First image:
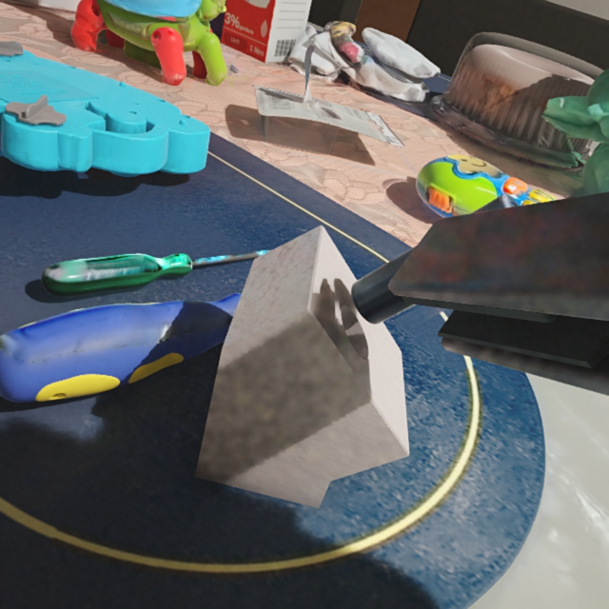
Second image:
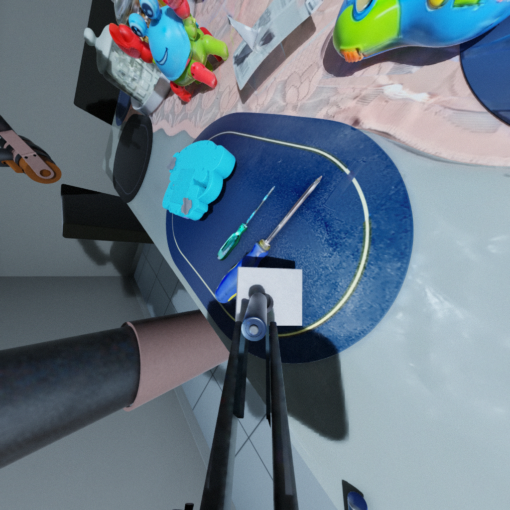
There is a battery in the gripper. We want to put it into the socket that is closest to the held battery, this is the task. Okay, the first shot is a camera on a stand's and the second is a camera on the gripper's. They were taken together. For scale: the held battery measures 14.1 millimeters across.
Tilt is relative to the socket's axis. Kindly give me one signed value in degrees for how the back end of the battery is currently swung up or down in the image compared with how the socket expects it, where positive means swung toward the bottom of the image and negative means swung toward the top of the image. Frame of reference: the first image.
-5°

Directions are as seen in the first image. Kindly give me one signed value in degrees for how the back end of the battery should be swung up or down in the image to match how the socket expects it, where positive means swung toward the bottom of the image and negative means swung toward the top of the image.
+5°

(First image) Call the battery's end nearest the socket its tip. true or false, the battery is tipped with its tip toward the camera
false

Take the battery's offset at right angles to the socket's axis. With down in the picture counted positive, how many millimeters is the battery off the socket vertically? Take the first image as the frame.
-6.5 mm

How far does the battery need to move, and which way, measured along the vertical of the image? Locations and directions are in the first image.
6.5 mm toward the bottom

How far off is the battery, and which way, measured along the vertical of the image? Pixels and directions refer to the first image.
6.5 mm toward the top
